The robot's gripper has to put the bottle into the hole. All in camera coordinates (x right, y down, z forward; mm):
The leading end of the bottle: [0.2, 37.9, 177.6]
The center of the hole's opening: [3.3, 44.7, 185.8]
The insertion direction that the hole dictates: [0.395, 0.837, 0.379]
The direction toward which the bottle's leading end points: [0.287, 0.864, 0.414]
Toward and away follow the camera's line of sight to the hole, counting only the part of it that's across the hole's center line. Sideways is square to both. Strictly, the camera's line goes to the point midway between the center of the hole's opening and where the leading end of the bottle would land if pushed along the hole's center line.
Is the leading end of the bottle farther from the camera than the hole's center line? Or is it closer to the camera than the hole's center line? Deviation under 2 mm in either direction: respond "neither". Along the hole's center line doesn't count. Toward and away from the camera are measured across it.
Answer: Closer
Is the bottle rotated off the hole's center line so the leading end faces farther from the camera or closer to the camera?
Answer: Farther
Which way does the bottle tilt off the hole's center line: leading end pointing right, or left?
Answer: Left
